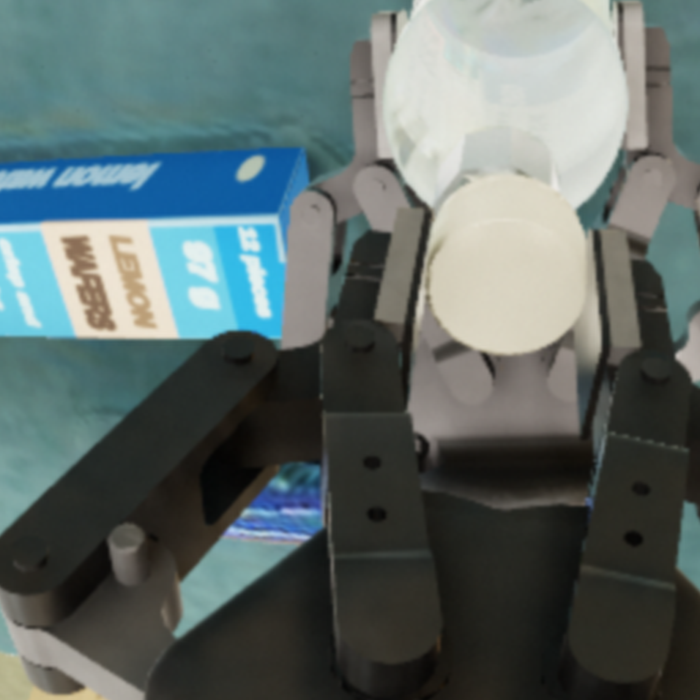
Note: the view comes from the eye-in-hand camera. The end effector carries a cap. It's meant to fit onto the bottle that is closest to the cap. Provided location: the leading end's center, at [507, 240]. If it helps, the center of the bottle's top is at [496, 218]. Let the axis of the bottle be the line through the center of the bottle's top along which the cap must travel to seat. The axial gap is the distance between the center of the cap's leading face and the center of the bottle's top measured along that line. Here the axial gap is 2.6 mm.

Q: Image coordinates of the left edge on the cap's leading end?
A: [432, 236]

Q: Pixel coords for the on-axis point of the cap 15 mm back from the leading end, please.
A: [505, 280]

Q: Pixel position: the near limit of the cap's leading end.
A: [511, 173]

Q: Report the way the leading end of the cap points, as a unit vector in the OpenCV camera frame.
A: [0.02, -0.51, 0.86]

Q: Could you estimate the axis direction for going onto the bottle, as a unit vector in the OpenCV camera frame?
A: [0.03, -0.57, 0.82]

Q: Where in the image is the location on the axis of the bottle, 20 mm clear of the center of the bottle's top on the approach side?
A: [491, 277]

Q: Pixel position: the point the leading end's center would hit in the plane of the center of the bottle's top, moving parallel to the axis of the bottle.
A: [507, 233]

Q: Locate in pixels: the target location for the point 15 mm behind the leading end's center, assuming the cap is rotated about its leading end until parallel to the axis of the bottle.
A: [504, 285]

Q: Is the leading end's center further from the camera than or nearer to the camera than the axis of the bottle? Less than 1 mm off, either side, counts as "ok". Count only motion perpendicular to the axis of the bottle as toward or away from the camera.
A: Further

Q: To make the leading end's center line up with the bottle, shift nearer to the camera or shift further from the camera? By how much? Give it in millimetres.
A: Nearer, 3.5 mm

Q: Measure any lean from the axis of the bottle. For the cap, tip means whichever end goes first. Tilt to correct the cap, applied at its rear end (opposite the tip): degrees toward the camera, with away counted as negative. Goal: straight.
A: -4.4°

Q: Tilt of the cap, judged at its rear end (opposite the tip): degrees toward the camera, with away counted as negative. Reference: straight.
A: 4.4°

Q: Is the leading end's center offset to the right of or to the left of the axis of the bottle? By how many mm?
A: Right, 2.5 mm

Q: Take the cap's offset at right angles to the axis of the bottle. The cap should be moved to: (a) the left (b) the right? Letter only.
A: a

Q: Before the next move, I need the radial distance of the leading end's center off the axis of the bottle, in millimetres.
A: 4.3 mm
